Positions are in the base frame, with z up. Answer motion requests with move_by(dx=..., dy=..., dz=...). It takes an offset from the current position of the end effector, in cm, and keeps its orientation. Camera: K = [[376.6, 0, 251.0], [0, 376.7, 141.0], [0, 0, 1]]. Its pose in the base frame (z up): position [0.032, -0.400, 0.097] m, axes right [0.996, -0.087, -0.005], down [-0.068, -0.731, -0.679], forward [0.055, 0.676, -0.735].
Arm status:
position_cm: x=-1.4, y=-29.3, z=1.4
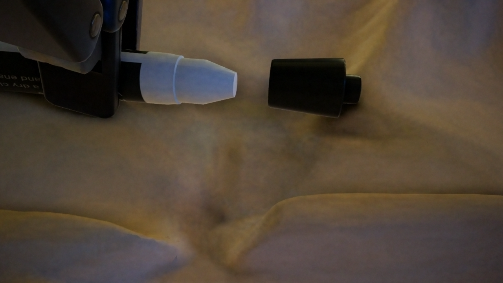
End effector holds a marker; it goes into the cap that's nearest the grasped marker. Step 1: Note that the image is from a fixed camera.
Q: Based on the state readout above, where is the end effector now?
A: x=-1.4, y=-29.3, z=1.4
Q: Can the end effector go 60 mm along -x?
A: move_by(dx=-6.0, dy=0.0, dz=0.0)
